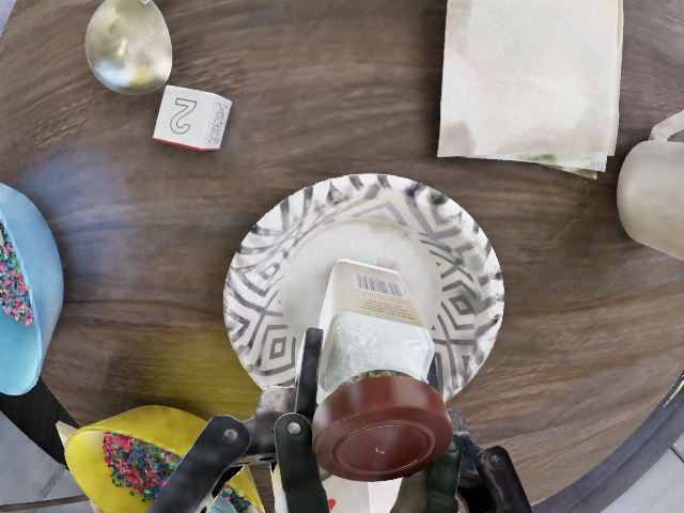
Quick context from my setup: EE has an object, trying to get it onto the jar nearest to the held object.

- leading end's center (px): (379, 420)
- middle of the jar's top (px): (378, 409)
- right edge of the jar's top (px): (433, 398)
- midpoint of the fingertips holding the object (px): (367, 347)
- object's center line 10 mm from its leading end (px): (383, 445)
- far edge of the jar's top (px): (383, 444)
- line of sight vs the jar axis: 42°
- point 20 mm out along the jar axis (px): (384, 451)
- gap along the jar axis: 6.1 mm
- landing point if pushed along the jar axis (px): (377, 409)
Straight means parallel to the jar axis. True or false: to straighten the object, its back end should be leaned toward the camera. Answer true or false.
true
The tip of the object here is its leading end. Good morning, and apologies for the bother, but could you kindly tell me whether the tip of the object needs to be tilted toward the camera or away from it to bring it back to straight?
Away
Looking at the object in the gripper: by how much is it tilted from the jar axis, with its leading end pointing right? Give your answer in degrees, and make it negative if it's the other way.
0
